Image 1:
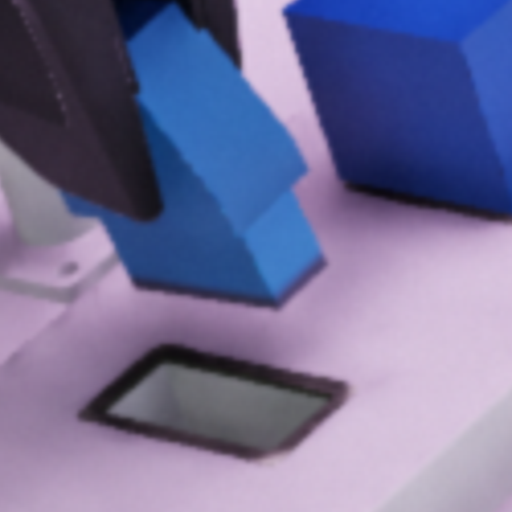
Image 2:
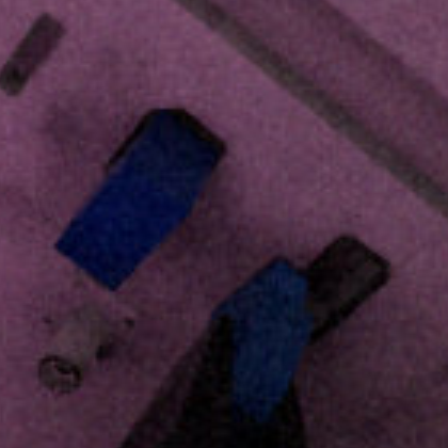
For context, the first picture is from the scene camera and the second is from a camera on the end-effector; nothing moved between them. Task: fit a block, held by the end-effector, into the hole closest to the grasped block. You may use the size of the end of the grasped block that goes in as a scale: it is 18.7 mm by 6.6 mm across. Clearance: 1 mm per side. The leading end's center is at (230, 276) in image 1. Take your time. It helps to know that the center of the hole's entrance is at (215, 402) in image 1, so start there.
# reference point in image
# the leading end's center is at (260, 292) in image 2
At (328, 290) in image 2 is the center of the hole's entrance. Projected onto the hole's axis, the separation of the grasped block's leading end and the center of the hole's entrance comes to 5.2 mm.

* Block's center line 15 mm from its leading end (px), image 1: (158, 133)
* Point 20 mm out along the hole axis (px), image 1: (143, 204)
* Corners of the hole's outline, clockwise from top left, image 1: (95, 411), (161, 354), (337, 394), (271, 452)
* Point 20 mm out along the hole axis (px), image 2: (312, 374)
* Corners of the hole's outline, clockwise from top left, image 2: (273, 309), (347, 241), (386, 271), (310, 337)
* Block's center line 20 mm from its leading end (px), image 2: (233, 389)
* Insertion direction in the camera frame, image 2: [0.16, -0.39, 0.90]
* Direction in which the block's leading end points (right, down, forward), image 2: [0.17, -0.50, 0.85]
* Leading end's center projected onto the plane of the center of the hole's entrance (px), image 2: (266, 273)
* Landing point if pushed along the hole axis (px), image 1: (248, 326)

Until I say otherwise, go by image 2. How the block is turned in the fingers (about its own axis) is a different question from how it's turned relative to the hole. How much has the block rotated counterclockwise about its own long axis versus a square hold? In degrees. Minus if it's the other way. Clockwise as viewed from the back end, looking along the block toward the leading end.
-1

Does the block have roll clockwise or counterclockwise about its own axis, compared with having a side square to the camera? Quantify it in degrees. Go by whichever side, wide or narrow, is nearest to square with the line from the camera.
Clockwise, 28°

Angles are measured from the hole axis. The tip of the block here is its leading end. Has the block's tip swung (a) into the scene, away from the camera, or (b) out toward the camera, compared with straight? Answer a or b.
b

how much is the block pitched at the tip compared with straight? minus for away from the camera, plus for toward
+6°

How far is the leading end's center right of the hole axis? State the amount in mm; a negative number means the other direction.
-11.2

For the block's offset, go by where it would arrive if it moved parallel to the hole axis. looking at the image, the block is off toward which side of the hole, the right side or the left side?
the left side

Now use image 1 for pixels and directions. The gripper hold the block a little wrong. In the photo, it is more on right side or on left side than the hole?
Right side

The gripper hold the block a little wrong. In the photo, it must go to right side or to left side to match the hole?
Left side
